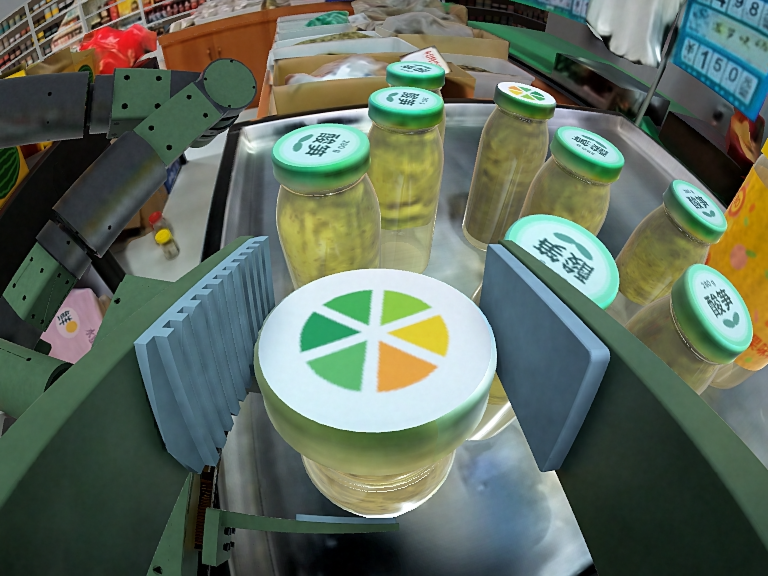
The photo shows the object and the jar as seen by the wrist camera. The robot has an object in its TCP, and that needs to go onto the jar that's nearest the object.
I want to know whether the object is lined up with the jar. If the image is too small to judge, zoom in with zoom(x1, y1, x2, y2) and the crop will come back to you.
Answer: zoom(220, 176, 620, 576)
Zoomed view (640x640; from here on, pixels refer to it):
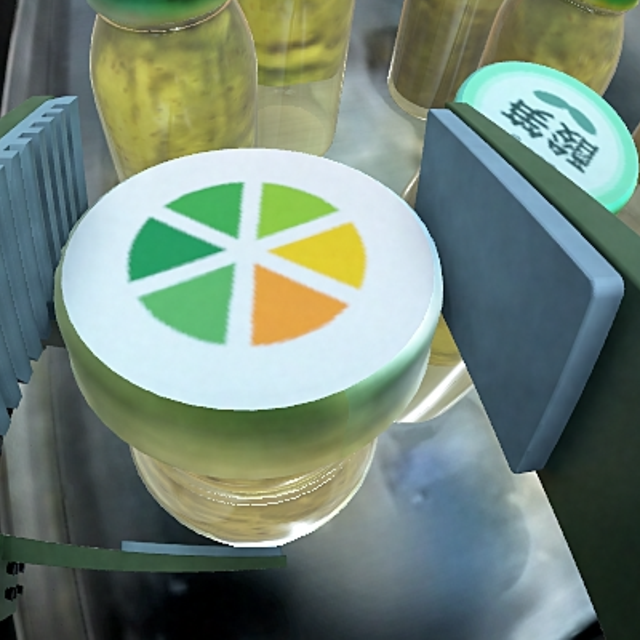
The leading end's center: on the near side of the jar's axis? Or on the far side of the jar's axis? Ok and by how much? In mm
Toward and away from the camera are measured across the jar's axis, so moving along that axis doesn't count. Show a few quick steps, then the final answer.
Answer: Leading end at (249, 314), jar at (250, 357)
Gap along the axis ≈ 15.7 mm
Pushed straight on, it lands at (250, 352)
Its miss has a component of 4.8 px to the far side
Scale that way ≈ 5.49 px/mm
Offset = 4.8 / 5.49 = 0.9 mm
Answer: Far side, 0.9 mm
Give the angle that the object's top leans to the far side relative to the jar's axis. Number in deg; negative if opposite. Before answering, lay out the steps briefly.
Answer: If it were straight, the object would be seen about 24° from end-on
It's seen about 41° from end-on
Its top leans 41 - 24 = 17° to the far side, so its leading end points to the near side
Answer: 17
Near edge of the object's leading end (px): (254, 482)
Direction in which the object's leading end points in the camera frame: [0.00, 0.82, 0.58]
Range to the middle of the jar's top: 9.5 cm
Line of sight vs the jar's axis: 20 degrees
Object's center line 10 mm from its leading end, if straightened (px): (248, 282)
